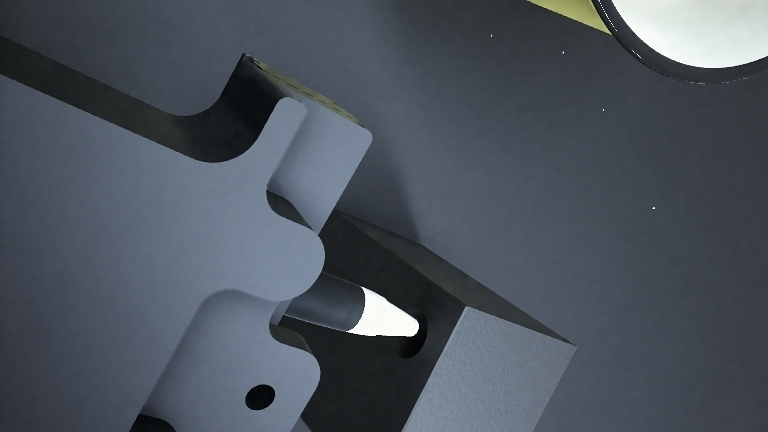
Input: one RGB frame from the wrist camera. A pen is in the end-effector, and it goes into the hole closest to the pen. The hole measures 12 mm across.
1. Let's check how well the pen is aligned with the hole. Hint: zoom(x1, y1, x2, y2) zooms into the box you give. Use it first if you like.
zoom(280, 182, 530, 432)
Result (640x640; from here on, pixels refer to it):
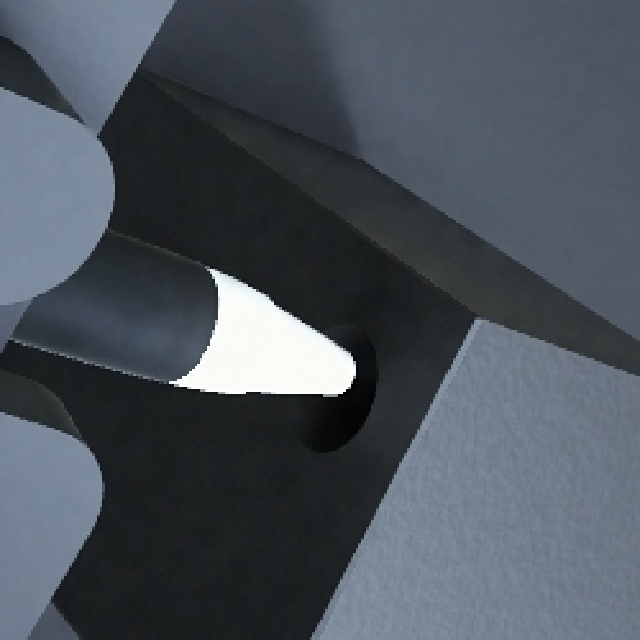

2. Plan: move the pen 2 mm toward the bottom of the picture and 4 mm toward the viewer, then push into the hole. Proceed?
No. That move goes the wrong way. Move the pen 2 mm toward the bottom of the picture and 4 mm away from the viewer. Then slide it straight in.
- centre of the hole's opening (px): (332, 388)
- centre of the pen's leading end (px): (342, 373)
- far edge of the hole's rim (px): (293, 375)
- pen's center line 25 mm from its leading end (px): (116, 301)
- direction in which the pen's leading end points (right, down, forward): [0.77, 0.32, 0.56]
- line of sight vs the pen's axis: 51°
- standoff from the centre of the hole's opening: 3 mm
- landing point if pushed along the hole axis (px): (365, 381)
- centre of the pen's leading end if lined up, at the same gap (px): (309, 380)
